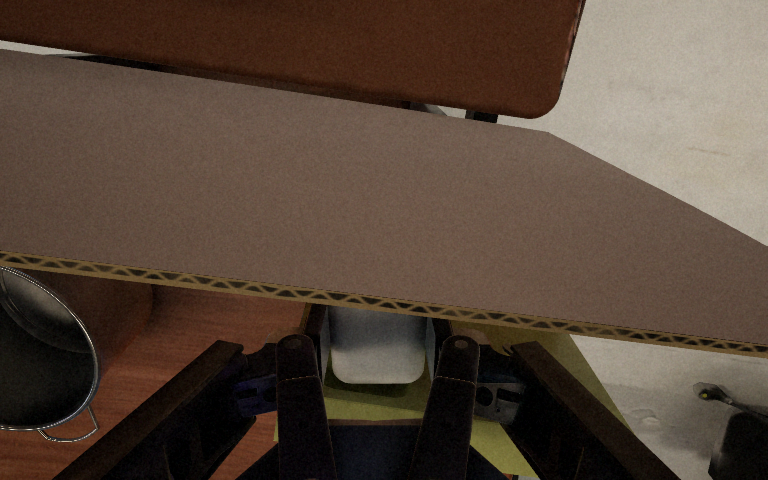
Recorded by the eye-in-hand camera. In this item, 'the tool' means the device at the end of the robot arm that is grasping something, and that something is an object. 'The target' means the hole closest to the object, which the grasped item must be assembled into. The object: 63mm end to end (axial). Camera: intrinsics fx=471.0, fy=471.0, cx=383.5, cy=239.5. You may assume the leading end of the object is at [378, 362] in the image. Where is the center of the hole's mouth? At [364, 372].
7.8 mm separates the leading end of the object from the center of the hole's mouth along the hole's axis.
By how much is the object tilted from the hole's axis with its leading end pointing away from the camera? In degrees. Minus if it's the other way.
14
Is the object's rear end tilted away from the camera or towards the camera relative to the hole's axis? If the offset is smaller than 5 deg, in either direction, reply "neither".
towards
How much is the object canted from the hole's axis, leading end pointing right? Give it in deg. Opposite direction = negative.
9
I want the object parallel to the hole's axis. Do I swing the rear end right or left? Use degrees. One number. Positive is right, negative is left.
9
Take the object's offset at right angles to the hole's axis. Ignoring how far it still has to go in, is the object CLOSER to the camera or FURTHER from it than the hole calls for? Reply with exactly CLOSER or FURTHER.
CLOSER
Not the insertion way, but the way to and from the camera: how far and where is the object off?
1.2 mm too close to the camera
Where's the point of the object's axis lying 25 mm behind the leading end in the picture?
[378, 320]
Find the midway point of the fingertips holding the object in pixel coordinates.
[378, 306]
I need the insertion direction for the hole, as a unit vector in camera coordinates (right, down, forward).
[-0.19, 0.91, 0.37]
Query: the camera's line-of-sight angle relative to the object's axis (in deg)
40 deg
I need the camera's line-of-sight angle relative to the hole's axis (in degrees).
52 deg
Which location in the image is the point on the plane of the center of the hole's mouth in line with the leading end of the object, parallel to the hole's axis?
[375, 376]
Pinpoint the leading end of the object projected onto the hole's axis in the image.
[367, 357]
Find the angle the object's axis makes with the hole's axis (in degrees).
17 deg
